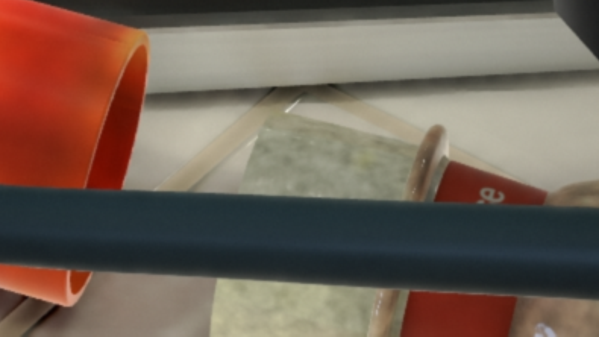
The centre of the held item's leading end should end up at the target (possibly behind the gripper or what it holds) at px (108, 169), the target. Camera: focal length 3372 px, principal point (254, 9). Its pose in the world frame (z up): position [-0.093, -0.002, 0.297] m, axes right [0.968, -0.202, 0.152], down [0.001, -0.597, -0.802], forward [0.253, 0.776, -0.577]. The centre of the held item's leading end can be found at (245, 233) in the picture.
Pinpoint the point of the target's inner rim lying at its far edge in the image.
(125, 174)
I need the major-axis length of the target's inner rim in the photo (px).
258 px
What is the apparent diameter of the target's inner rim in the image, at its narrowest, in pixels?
36 px
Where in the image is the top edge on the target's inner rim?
(143, 43)
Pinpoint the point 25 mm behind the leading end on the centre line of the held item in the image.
(408, 274)
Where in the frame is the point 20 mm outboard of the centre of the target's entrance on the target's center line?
(237, 204)
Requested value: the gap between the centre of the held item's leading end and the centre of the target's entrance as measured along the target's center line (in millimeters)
23 mm
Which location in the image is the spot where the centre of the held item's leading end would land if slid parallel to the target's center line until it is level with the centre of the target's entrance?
(100, 193)
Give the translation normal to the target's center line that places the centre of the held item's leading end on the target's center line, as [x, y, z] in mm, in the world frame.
[1.5, 3.2, 2.0]
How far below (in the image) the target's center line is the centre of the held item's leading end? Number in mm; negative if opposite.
4
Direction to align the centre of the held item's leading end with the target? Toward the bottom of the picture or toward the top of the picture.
Up
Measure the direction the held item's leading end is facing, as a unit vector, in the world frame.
[-0.89, 0.45, -0.05]
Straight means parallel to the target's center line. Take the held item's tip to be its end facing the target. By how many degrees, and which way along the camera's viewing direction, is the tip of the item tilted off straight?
3° away from the camera
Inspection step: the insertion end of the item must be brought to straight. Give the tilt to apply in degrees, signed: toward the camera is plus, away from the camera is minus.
3°
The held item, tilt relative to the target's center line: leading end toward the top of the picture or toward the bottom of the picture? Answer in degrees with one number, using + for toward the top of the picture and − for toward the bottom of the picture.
-1
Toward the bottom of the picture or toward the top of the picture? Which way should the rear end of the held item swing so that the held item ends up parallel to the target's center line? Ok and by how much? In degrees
Down, 1°
